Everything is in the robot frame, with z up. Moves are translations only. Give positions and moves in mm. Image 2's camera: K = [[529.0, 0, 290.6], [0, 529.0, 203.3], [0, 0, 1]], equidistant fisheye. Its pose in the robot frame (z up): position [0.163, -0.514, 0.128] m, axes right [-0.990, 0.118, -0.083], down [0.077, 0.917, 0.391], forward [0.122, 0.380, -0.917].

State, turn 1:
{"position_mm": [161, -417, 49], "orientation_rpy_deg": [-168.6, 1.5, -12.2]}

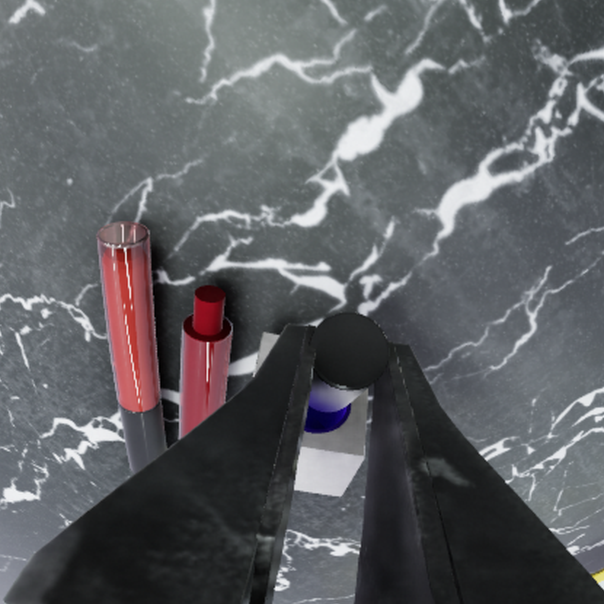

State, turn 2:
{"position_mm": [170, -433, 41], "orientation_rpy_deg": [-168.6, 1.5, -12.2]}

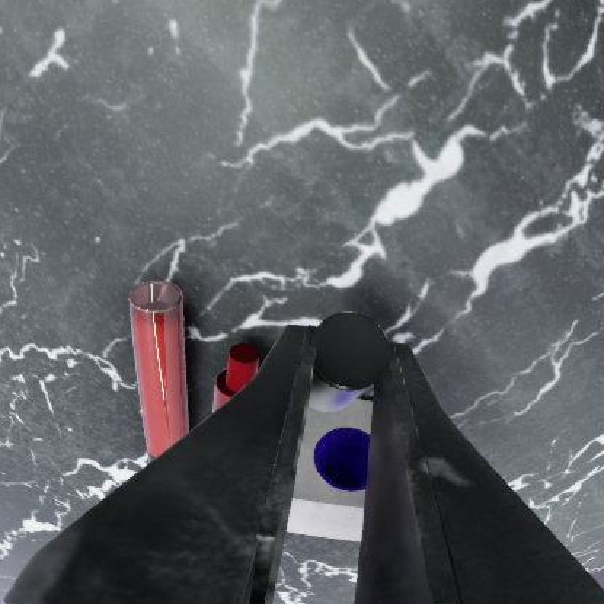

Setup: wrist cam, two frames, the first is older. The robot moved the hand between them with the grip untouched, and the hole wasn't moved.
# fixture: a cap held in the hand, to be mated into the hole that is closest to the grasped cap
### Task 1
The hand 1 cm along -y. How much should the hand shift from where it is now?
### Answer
[0, -10, 0]
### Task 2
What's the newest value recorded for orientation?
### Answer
[-168.6, 1.5, -12.2]
